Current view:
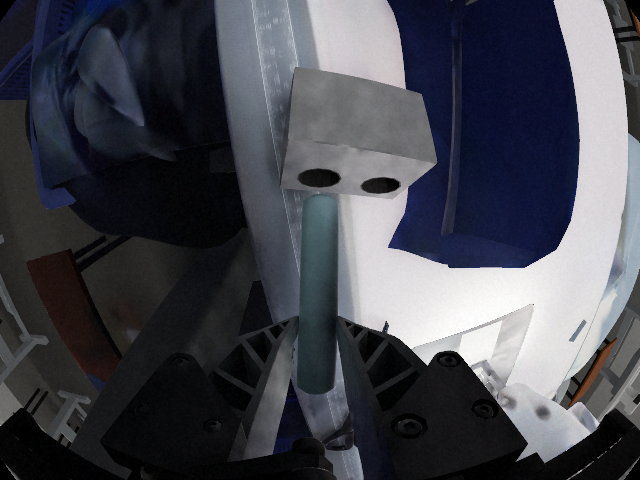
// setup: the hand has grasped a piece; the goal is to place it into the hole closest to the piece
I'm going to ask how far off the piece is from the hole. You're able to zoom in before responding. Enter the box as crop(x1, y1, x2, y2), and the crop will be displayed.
crop(200, 140, 410, 350)
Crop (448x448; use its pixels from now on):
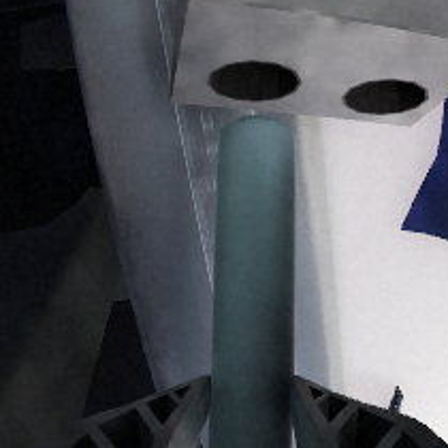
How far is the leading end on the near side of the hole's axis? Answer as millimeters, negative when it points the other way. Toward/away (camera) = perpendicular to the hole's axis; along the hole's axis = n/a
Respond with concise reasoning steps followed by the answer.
Leading end at (257, 124), hole at (254, 82)
Gap along the axis ≈ 8.4 mm
Pushed straight in, it lands at (257, 91)
Its miss has a component of 9.0 px to the far side
Scale that way ≈ 1.88 px/mm
Offset = 9.0 / 1.88 = 4.8 mm
So: -4.8
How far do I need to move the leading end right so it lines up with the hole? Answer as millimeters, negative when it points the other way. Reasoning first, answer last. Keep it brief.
Leading end at (257, 124), hole at (254, 82)
Gap along the axis ≈ 8.4 mm
Pushed straight in, it lands at (257, 91)
Its miss has a component of 3.2 px right
Scale that way ≈ 4.31 px/mm
Offset = 3.2 / 4.31 = 0.7 mm
So: -0.7
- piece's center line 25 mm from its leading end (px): (254, 230)
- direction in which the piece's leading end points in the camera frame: [0.02, -0.97, 0.23]
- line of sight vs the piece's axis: 68 degrees
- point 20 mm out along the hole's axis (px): (253, 165)
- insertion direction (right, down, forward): [0.01, -0.97, 0.23]
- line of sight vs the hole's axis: 64 degrees
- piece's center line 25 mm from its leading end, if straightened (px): (256, 230)
